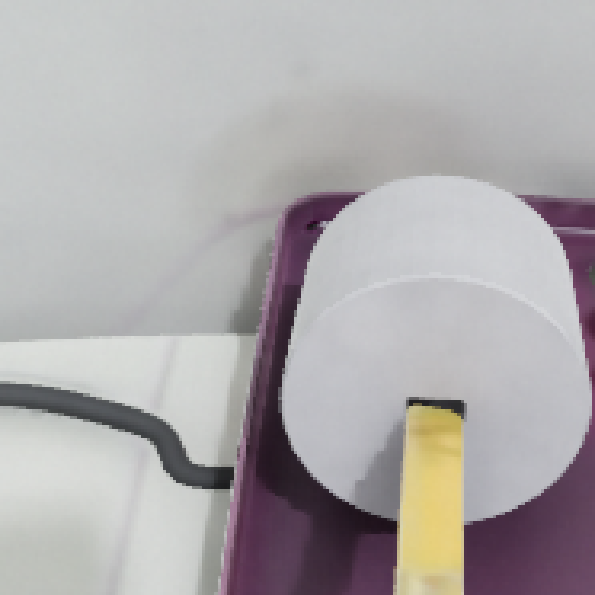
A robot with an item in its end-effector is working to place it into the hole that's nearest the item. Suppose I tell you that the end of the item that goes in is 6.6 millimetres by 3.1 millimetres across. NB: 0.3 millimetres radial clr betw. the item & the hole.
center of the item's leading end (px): (433, 416)
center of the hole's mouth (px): (435, 411)
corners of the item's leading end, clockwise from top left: (408, 402), (461, 409), (457, 429), (404, 422)
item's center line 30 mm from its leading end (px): (430, 558)
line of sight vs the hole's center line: 34°
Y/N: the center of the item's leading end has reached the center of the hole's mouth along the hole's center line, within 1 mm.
yes
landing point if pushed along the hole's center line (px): (433, 414)
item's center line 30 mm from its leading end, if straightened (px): (429, 585)
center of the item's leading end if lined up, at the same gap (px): (435, 413)
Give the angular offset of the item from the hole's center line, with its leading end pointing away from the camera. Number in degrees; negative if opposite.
7
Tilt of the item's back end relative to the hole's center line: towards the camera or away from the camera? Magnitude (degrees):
towards, 7°
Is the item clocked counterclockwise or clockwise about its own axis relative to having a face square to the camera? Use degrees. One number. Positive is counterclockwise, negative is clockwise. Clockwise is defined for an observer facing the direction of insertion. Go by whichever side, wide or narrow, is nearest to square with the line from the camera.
-8
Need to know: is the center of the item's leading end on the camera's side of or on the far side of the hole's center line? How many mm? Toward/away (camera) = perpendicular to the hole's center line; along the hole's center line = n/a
far side, 0.5 mm
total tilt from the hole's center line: 7°
